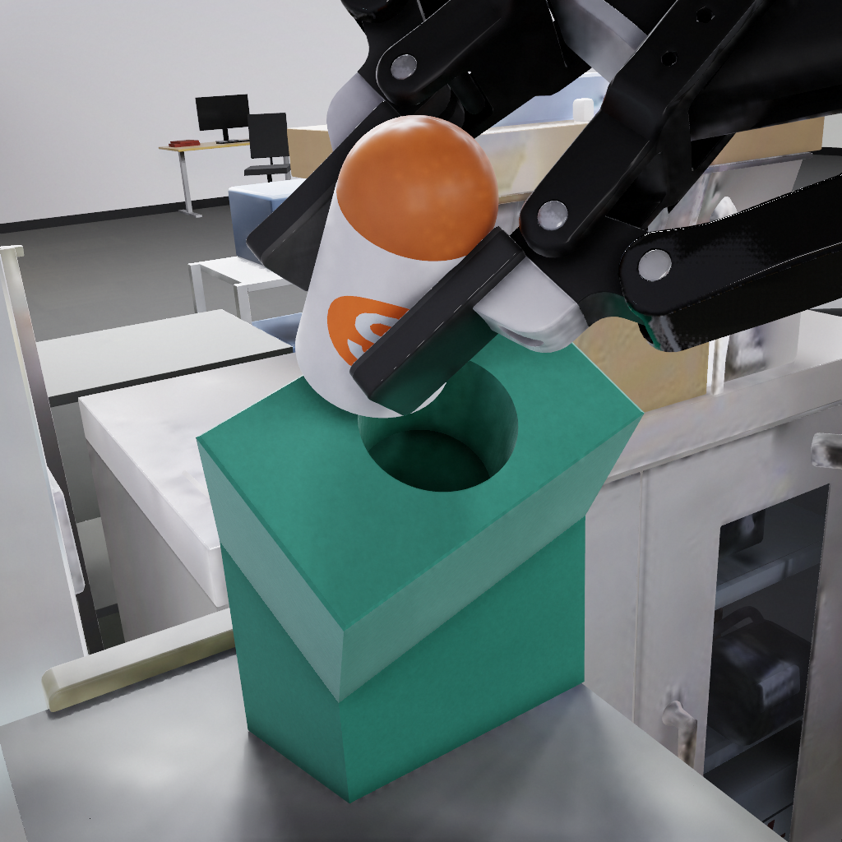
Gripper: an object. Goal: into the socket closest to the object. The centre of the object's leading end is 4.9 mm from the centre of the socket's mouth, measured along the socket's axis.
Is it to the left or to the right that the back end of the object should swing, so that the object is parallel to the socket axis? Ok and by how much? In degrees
7° left

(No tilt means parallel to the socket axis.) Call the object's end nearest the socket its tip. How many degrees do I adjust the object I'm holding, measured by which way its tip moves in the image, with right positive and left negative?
7°

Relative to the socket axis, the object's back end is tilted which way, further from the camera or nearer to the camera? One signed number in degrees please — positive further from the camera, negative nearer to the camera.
+5

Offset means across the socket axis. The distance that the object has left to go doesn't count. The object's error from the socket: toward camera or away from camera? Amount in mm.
Away from camera, 10.9 mm.
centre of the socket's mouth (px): x=438, y=419
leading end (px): x=372, y=355
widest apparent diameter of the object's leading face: 156 px
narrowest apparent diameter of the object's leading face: 119 px
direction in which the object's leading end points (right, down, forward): [-0.22, 0.56, 0.80]
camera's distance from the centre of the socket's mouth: 20.3 cm
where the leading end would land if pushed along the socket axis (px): x=371, y=367
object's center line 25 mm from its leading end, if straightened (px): x=379, y=282
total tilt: 8°
